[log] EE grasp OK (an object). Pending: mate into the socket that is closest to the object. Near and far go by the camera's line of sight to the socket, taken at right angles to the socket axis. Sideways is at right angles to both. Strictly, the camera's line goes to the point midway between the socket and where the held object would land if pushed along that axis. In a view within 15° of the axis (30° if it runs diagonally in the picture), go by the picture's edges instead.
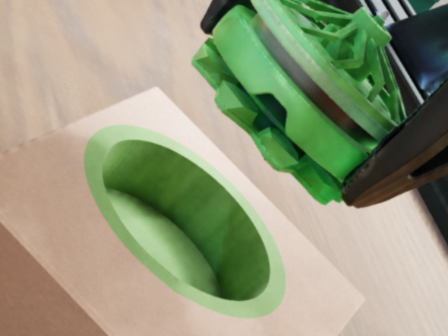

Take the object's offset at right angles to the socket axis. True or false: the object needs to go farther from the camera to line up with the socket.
True

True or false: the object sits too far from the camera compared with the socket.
False

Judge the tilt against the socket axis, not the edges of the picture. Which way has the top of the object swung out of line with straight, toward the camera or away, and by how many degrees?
Away from the camera, 11°

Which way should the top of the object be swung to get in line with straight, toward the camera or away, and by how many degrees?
Toward the camera, 11°

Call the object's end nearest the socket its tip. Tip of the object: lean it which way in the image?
Right

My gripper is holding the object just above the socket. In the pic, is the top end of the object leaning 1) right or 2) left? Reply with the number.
1

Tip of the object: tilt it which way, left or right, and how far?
4° to the right

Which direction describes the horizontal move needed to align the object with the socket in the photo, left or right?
Right

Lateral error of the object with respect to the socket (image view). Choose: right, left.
Left
